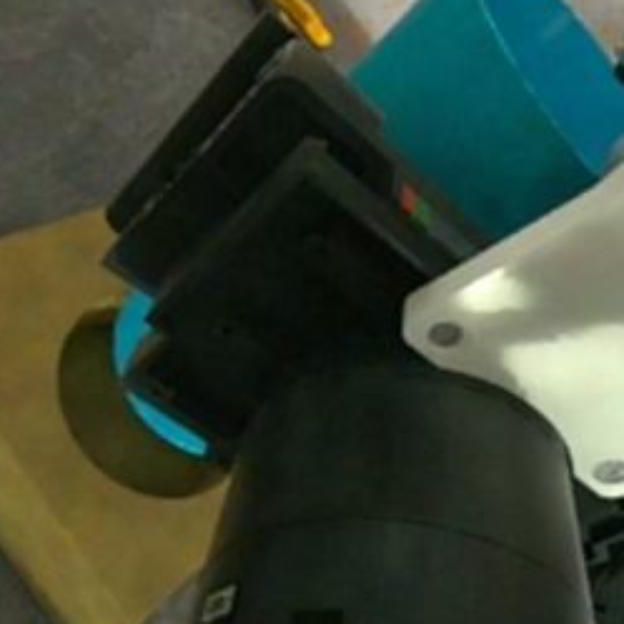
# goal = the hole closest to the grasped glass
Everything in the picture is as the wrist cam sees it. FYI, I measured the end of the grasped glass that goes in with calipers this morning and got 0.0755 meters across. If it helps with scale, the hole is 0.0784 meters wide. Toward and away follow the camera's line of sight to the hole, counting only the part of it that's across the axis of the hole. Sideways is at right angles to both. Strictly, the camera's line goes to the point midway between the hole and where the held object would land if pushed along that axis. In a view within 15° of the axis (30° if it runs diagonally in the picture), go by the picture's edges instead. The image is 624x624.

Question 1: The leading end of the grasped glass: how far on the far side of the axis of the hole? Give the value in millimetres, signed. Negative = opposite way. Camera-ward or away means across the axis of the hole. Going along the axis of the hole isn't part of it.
21.2
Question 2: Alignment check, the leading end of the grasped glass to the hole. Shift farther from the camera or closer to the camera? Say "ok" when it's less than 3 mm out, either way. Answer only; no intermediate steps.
Closer
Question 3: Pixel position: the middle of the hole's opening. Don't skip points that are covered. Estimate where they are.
(166, 388)
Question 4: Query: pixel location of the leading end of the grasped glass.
(207, 359)
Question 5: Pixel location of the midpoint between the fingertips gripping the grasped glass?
(419, 182)
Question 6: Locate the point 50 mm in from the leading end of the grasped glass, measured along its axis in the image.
(286, 301)
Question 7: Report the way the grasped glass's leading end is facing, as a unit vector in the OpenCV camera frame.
[-0.66, 0.45, 0.60]
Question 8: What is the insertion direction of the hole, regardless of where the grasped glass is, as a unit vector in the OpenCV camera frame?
[-0.66, 0.44, 0.61]
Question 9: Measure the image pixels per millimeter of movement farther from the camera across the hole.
2.3
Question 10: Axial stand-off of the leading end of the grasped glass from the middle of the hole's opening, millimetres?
2.0 mm
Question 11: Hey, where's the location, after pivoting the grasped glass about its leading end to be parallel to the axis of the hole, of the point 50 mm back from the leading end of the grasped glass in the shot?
(287, 303)
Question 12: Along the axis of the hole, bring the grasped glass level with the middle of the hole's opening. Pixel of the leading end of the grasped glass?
(204, 361)
